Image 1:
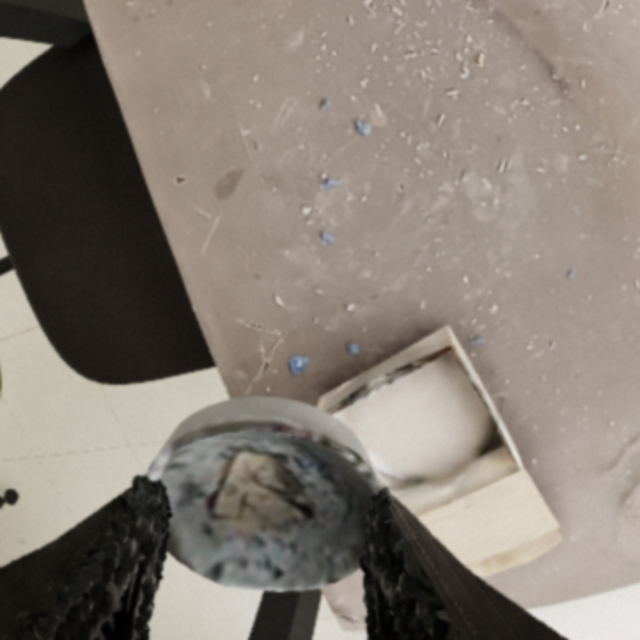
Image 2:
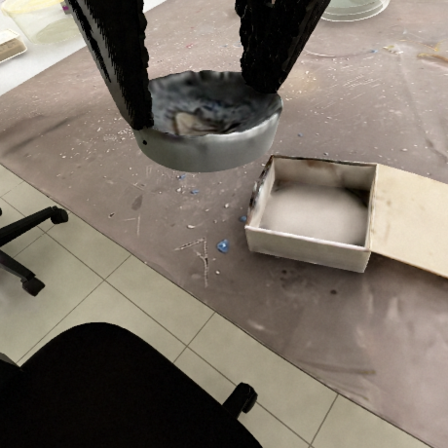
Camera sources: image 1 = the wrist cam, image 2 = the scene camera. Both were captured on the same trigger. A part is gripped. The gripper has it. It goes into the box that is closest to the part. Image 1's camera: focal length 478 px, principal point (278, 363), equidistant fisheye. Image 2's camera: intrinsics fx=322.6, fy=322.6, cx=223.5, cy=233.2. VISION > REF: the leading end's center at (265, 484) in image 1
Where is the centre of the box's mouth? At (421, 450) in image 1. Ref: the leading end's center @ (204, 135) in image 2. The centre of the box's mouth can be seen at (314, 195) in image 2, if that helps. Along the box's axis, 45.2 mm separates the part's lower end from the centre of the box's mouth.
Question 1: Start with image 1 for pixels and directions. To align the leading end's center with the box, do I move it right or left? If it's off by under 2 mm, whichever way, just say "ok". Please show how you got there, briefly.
Leading end at (265, 484), box at (421, 450)
Gap along the axis ≈ 45.2 mm
Pushed straight in, it lands at (302, 390)
Its miss has a component of 127.2 px left
Scale that way ≈ 3.19 px/mm
Offset = 127.2 / 3.19 = 39.9 mm
Answer: right
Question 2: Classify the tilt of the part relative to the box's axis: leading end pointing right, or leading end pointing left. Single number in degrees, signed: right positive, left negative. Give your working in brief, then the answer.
Leading end at (265, 484)
10 mm back along its center line: (263, 514)
If it were straight, that would be at (254, 513)
The difference has a component of 8.8 px right
At about 4.61 px/mm, that's 8.8 / 4.61 = 1.9 mm
Its tail end leans asin(1.9 / 10) = 11° that way, so its leading end points left
Answer: -11
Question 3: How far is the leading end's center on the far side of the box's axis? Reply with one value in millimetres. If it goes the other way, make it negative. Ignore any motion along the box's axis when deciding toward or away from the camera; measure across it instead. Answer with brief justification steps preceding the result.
Image 1: leading end at (265, 484), box at (421, 450)
Image 2: leading end at (204, 135), box at (314, 195)
Let g be the gap along the axis, d the offset away from image 1's camera, and s the offset to the right in image 1
s ≈ -39.9 mm
In image 1 it looks 6.6 mm out along the axis: 0.58 g + 0.79 d + 0.18 s = 6.6
In image 2 it looks 19.4 mm out along the axis: 0.69 g - 0.51 d + 0.51 s = 19.4
Solving: g = 45.7 mm, d = -16.1 mm
Answer: -16.1
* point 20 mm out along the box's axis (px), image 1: (422, 490)
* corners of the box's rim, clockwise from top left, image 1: (313, 424), (453, 349), (521, 471), (393, 526)
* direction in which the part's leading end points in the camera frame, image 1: [0.04, -0.44, 0.90]
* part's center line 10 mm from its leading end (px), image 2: (203, 108)
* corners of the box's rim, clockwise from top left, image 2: (273, 155), (377, 165), (369, 248), (246, 227)
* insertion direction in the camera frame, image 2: [0.16, 0.60, 0.78]
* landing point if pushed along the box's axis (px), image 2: (224, 216)
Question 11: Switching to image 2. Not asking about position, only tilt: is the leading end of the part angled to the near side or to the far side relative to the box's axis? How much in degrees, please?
6° to the near side
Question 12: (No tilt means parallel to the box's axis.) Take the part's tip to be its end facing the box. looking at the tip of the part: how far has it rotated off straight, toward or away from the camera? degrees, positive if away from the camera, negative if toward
-6°
